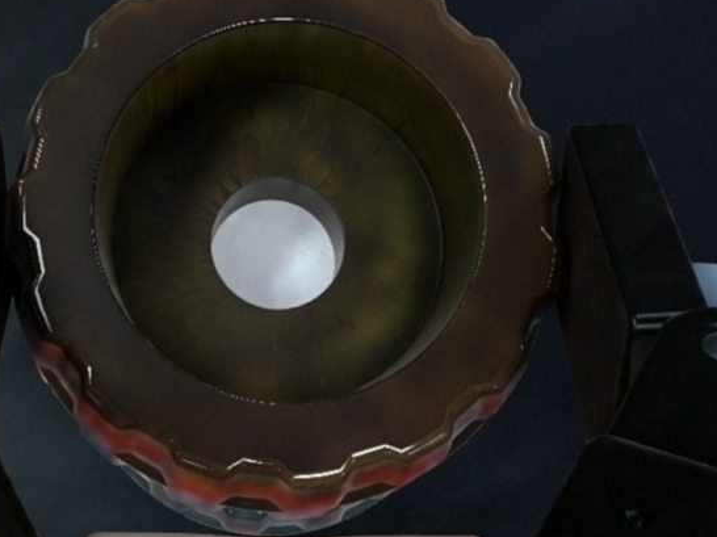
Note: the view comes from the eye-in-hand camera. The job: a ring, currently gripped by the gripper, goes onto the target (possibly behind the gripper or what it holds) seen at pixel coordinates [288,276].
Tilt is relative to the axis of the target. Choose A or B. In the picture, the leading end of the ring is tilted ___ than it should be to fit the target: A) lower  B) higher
A
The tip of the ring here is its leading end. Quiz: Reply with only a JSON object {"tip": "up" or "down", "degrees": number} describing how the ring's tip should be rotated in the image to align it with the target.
{"tip": "up", "degrees": 2}
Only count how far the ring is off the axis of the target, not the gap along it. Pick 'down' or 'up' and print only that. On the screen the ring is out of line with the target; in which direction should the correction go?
down
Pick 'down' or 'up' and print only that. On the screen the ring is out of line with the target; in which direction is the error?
up
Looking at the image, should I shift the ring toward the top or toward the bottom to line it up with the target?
Shift it toward the bottom of the image.
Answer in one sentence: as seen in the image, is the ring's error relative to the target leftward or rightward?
Its error is leftward.
